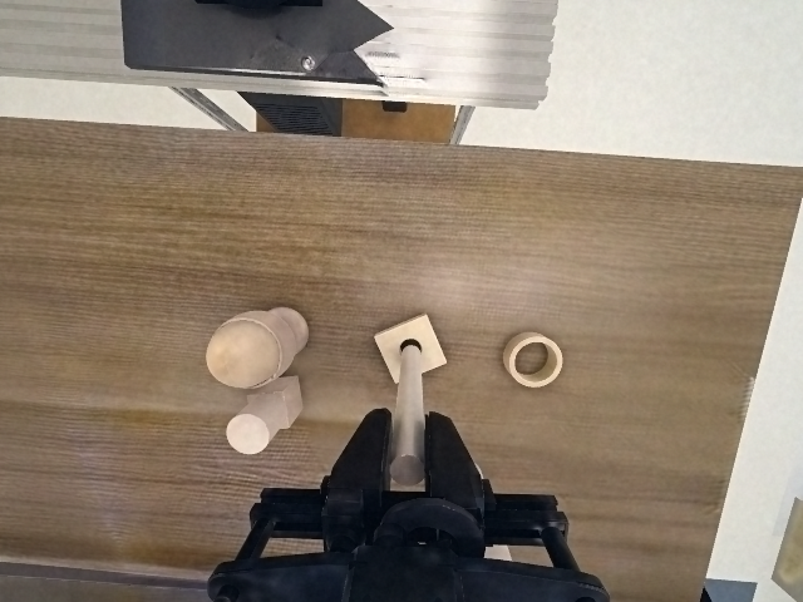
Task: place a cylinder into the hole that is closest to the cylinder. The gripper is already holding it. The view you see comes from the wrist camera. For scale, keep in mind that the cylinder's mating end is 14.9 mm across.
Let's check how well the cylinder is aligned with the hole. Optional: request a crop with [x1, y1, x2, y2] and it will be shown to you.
[330, 270, 460, 400]
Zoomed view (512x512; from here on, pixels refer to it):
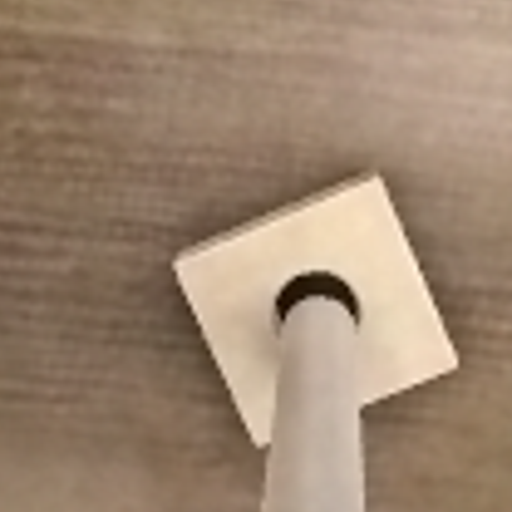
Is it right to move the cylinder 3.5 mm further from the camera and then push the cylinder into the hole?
No. That move goes the wrong way. Swing the cylinder's rear end 4° nearer to the camera, pivoting on its leading end. Shift the cylinder 3.5 mm nearer to the camera. Then push it straight in.
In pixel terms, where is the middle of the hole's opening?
(316, 313)
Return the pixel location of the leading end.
(319, 331)
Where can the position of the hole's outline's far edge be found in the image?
(317, 354)
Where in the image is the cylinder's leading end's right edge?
(355, 330)
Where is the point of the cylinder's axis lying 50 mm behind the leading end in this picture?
(319, 452)
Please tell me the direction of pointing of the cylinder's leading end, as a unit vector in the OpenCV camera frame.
[0.03, -0.21, 0.98]
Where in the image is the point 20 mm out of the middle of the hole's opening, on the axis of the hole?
(317, 346)
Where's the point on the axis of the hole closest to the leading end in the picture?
(316, 314)
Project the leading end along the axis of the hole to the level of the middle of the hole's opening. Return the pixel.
(319, 329)
